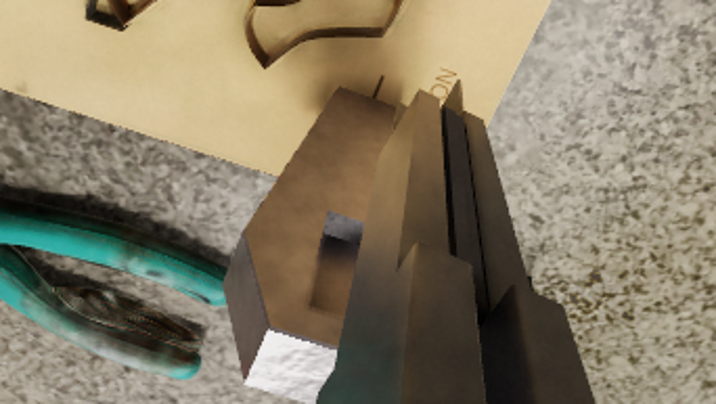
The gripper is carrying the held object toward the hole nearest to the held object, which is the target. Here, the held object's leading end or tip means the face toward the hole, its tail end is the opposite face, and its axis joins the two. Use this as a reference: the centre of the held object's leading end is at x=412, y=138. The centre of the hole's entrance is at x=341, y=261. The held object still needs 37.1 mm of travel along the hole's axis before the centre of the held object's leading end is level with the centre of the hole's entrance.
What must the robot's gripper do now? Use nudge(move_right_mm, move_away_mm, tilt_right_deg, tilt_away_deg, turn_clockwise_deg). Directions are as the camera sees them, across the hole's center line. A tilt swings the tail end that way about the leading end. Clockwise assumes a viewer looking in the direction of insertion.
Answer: nudge(-2.6, 0.3, -5, -12, -6)

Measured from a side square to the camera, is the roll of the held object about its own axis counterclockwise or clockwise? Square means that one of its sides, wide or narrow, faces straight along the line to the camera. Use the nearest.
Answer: counterclockwise

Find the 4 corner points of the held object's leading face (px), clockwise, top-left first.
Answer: x=396, y=104, x=434, y=125, x=432, y=180, x=386, y=155

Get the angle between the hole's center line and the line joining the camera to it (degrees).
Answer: 44

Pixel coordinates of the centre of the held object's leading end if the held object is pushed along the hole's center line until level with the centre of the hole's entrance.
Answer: x=351, y=268
